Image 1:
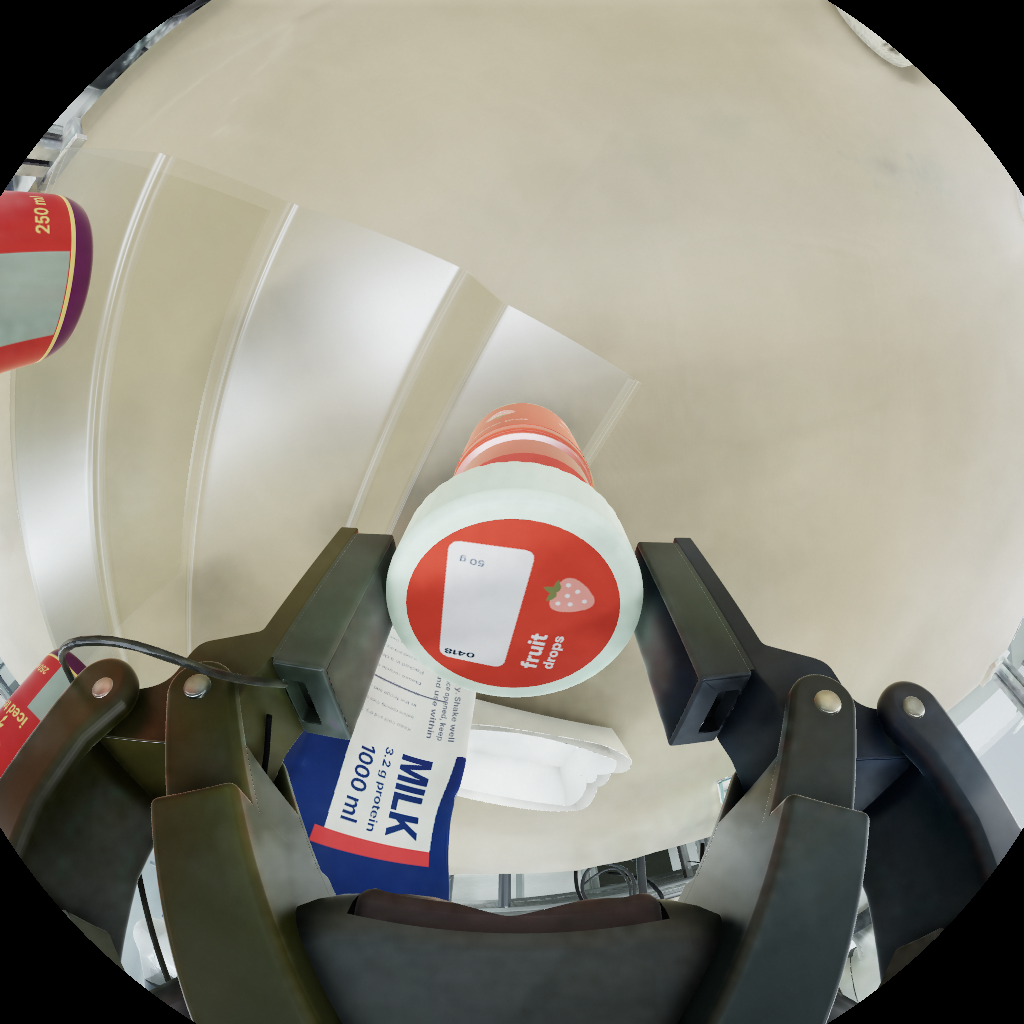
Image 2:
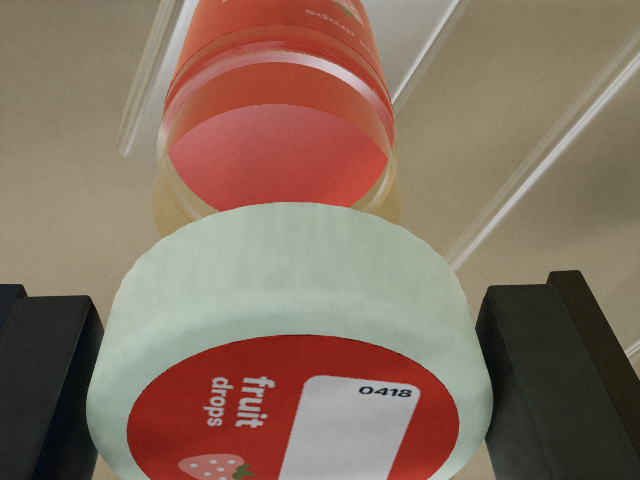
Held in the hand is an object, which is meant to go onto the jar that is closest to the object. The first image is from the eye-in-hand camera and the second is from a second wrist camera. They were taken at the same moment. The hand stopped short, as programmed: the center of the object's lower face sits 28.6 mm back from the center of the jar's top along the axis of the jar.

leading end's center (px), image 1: (515, 570)
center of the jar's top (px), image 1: (523, 527)
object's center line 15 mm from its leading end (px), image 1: (514, 608)
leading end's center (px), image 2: (292, 340)
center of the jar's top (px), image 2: (278, 216)
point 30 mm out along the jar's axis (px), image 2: (273, 337)
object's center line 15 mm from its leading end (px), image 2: (293, 424)
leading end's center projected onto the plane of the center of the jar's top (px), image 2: (293, 226)
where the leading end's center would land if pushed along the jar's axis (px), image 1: (514, 520)

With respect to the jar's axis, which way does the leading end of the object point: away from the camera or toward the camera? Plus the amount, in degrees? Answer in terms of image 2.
away, 0.5°

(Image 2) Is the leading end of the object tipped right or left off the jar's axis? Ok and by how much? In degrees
left, 0.8°

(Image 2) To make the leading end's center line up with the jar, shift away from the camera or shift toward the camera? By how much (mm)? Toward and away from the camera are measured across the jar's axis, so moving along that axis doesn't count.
toward, 2 mm

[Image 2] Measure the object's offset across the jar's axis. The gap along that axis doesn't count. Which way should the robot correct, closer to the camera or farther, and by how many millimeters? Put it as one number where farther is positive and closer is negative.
-2 mm
